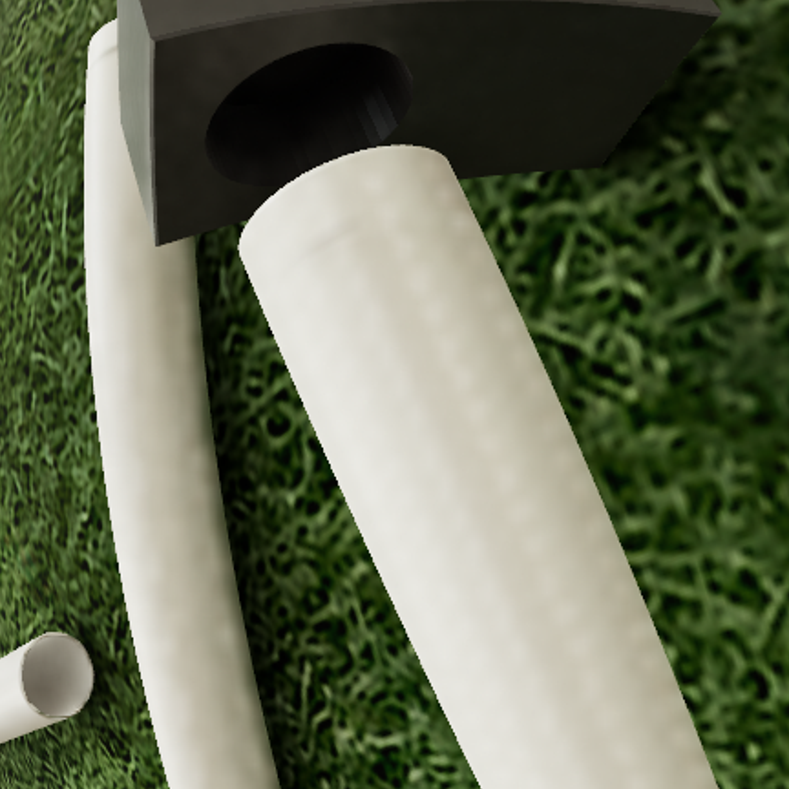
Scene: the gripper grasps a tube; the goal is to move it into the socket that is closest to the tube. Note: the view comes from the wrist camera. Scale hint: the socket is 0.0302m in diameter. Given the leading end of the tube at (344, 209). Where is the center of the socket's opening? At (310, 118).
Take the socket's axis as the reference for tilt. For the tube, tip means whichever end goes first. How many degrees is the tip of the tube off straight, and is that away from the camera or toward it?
8°, toward the camera
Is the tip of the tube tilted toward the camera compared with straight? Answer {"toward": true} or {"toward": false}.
{"toward": true}
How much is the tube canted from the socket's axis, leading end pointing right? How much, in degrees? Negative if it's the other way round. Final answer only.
-1
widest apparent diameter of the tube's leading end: 229 px
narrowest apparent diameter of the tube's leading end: 93 px
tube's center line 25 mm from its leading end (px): (411, 358)
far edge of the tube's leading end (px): (360, 248)
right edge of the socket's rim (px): (413, 79)
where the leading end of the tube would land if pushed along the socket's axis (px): (306, 117)
